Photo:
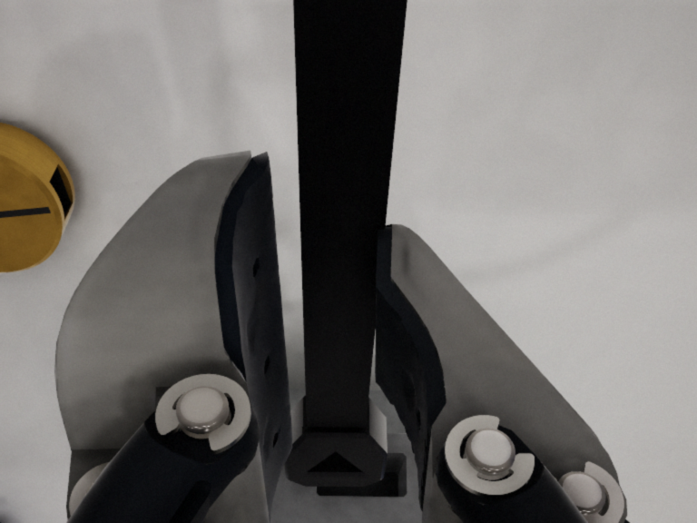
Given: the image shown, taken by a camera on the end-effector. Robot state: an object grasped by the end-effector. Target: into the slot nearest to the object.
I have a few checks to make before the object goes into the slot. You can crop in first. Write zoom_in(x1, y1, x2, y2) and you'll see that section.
zoom_in(160, 173, 510, 523)
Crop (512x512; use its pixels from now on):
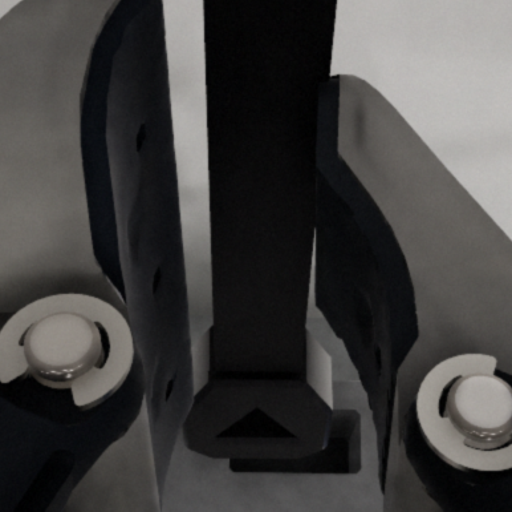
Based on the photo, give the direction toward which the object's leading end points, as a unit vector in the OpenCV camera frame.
[-0.03, 0.60, 0.80]
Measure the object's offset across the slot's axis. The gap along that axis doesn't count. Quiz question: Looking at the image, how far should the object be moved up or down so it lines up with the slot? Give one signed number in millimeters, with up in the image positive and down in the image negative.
+2.9 mm
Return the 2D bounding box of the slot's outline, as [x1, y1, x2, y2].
[228, 407, 361, 474]
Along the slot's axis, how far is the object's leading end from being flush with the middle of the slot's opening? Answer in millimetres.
Can't tell exactly from nearly end-on: roughly 3 to 26 mm. A side view would settle it.
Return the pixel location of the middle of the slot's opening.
[295, 440]
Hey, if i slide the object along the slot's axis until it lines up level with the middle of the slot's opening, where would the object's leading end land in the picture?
[253, 457]
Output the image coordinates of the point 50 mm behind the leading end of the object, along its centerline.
[260, 267]
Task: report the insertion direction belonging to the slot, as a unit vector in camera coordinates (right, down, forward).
[-0.03, 0.43, 0.90]
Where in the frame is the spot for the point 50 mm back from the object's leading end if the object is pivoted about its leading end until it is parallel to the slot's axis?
[263, 342]
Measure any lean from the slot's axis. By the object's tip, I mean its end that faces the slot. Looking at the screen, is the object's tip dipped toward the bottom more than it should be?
Yes
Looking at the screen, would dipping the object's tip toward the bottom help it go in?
No
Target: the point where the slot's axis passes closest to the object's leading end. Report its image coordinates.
[301, 411]
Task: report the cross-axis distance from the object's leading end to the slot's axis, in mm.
7.9 mm
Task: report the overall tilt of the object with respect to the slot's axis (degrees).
11°
